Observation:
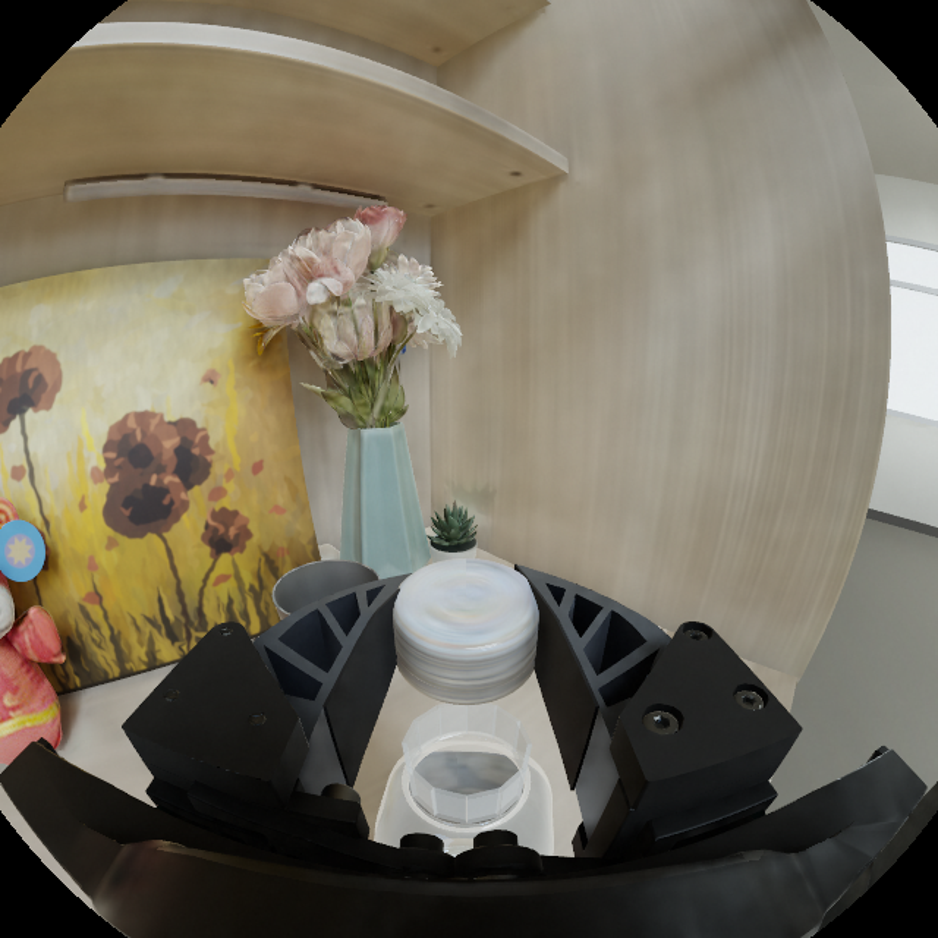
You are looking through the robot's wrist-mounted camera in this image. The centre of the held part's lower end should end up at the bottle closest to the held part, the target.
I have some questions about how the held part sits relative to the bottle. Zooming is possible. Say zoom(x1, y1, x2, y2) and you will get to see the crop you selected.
zoom(300, 560, 620, 880)
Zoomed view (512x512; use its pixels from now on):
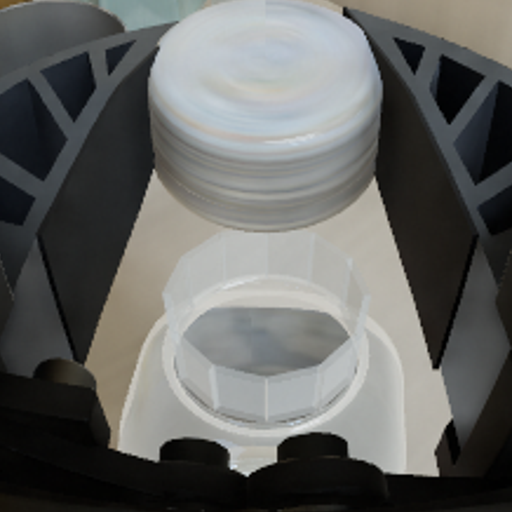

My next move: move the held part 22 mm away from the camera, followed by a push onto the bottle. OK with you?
No. That move goes the wrong way. Swing the held part's rear end 5° away from the camera, pivoting on its lower end. Shift the held part 22 mm toward the camera. Then push it straight on.

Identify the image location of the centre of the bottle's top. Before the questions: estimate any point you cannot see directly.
(266, 297)

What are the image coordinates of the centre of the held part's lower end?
(266, 145)

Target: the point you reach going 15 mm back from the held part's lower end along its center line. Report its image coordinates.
(265, 84)

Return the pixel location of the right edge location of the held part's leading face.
(379, 142)

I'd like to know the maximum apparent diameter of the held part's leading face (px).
228 px

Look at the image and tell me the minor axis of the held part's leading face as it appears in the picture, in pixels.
161 px

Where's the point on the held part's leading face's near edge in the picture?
(266, 235)

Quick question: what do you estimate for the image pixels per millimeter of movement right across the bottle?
5.9

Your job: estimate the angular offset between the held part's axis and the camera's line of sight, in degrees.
43°

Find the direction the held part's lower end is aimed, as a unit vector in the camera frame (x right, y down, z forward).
[0.00, 0.94, 0.35]

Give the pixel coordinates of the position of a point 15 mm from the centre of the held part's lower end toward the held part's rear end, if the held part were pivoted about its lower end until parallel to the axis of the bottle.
(266, 79)

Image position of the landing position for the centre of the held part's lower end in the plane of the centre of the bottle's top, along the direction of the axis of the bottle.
(266, 207)

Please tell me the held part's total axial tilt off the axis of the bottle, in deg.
5°
